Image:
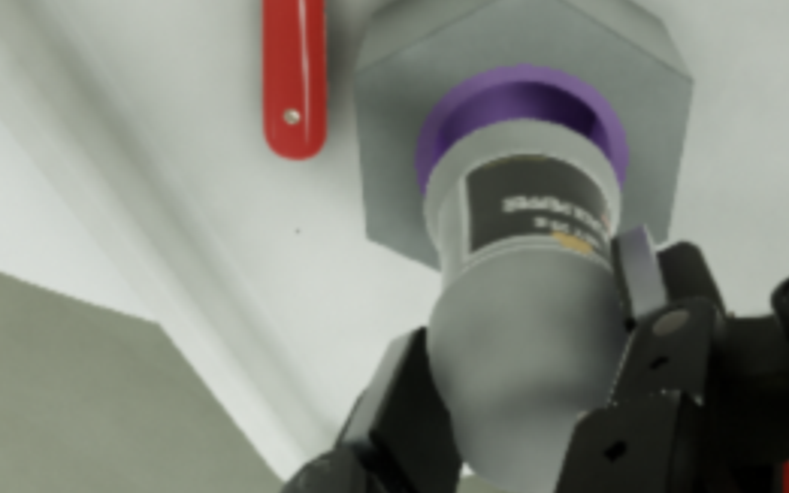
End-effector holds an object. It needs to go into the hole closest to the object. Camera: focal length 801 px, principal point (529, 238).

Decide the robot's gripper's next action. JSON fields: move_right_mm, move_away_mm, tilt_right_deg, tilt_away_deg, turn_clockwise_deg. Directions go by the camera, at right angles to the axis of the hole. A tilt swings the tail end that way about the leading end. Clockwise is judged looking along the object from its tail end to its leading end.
{"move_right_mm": 0.7, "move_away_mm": 3.0, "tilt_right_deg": 0, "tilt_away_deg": 0, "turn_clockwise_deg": 0}
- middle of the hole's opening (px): (522, 165)
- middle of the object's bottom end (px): (522, 205)
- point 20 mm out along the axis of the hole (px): (525, 207)
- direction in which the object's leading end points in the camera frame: [-0.05, -0.56, 0.82]
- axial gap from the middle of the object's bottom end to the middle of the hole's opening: 23.9 mm
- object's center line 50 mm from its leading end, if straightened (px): (534, 357)
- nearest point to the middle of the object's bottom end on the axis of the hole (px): (526, 216)
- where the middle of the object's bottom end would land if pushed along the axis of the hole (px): (518, 155)
